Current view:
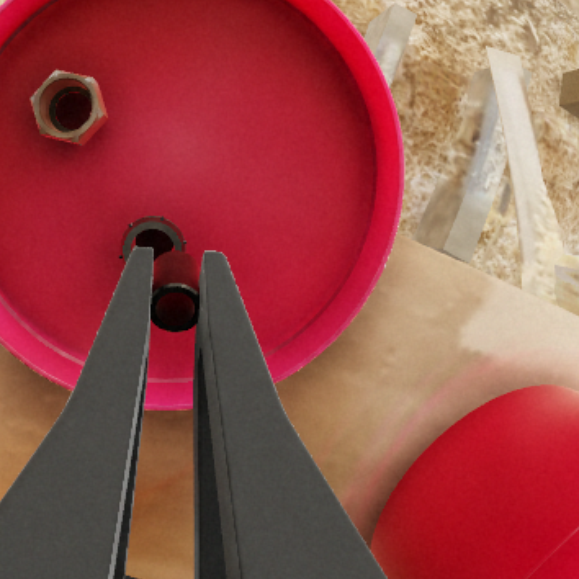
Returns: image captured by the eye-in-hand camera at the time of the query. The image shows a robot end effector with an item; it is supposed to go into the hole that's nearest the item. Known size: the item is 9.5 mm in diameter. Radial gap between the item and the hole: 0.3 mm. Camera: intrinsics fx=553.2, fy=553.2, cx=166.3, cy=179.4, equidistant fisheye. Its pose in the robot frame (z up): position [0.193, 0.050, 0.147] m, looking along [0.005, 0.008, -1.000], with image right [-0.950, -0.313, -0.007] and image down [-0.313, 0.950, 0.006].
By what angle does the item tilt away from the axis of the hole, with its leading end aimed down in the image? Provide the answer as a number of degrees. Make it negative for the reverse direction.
-14.8
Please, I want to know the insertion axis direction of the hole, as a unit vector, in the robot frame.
[0.00, 0.00, -1.00]
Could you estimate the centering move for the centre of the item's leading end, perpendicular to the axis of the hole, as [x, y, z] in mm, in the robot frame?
[5.3, 0.2, 0.0]
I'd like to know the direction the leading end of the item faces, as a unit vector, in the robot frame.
[0.07, -0.24, -0.97]
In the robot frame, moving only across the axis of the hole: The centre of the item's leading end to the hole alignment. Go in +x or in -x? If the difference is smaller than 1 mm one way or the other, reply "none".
+x
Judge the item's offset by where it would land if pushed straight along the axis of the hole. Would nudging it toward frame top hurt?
No
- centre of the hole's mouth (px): (152, 250)
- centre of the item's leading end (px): (175, 272)
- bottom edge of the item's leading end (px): (175, 294)
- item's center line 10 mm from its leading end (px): (175, 296)
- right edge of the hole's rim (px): (174, 250)
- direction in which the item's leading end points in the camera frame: [0.01, -0.26, 0.97]
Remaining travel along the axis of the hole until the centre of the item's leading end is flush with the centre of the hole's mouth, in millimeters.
Hard to tell from nearly end-on: about 16 to 30 mm. A look from the side would help.
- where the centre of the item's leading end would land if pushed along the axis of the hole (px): (174, 257)
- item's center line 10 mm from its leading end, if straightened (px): (175, 282)
